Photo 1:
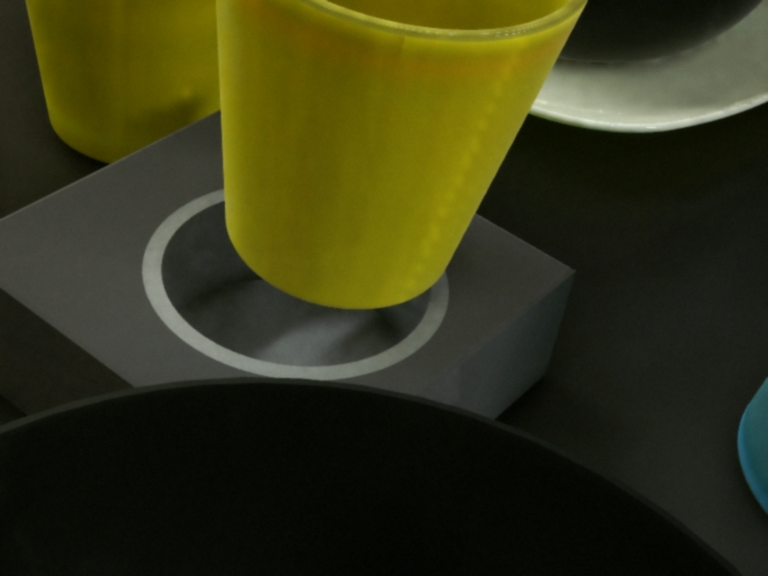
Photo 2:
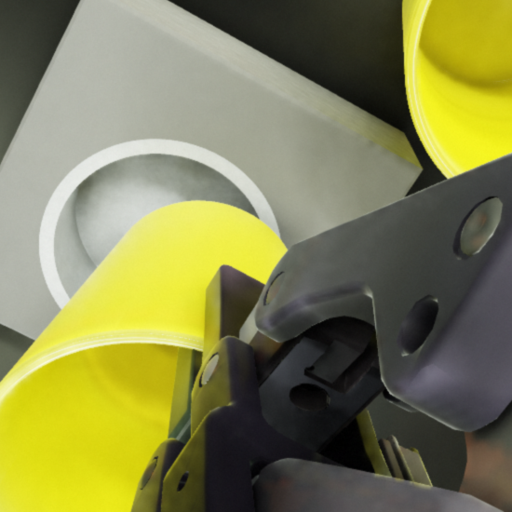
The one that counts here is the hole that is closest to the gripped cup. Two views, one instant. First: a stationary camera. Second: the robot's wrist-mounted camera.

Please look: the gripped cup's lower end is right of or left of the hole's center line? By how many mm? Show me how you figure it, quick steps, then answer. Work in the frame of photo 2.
Leading end at (204, 282), hole at (160, 255)
Gap along the axis ≈ 3.9 mm
Pushed straight in, it lands at (205, 276)
Its miss has a component of 48.7 px right
Scale that way ≈ 3.36 px/mm
Offset = 48.7 / 3.36 = 14.5 mm
=> right, 14.5 mm
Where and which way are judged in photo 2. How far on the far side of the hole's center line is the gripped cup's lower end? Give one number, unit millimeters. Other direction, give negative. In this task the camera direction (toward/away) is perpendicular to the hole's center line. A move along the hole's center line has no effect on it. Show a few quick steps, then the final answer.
Photo 2: leading end at (204, 282), hole at (160, 255)
Photo 1: leading end at (338, 232), hole at (297, 272)
Let g be the gap along the axis, d the offset away from photo 2's camera, and s the offset to the right in photo 2
s ≈ 14.5 mm
In photo 2 it looks 4.1 mm out along the axis: 0.45 g + 0.89 d - 0.06 s = 4.1
In photo 1 it looks 10.8 mm out along the axis: 0.77 g - 0.23 d + 0.59 s = 10.8
Solving: g = 4.0 mm, d = 3.6 mm
=> 3.6
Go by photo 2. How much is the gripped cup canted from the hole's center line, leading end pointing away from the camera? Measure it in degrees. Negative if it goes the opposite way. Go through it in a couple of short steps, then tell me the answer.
If it were straight, the gripped cup would be seen about 28° from end-on
It's seen about 32° from end-on
Its back end leans 32 - 28 = 4° farther from the camera, so its leading end points closer to the camera
=> -4
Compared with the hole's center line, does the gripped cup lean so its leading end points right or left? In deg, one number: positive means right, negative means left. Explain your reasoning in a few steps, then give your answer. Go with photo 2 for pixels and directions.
Leading end at (204, 282)
30 mm back along its center line: (190, 342)
If it were straight, that would be at (195, 335)
The difference has a component of 3.2 px left
At about 3.83 px/mm, that's 3.2 / 3.83 = 0.8 mm
Its back end leans asin(0.8 / 30) = 2° that way, so its leading end points right
=> 2
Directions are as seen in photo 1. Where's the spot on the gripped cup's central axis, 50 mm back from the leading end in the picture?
(377, 61)
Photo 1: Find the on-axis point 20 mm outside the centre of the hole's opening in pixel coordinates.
(306, 205)
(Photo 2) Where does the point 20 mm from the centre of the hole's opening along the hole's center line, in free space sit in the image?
(150, 286)
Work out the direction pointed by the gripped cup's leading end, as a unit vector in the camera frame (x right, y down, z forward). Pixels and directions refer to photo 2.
[0.07, -0.38, 0.92]
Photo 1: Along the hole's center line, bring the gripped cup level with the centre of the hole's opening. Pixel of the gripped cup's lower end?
(336, 245)
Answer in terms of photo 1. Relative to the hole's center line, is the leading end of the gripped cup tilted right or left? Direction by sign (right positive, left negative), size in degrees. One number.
-3
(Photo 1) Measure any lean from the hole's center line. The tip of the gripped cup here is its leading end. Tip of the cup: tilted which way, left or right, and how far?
3° to the left
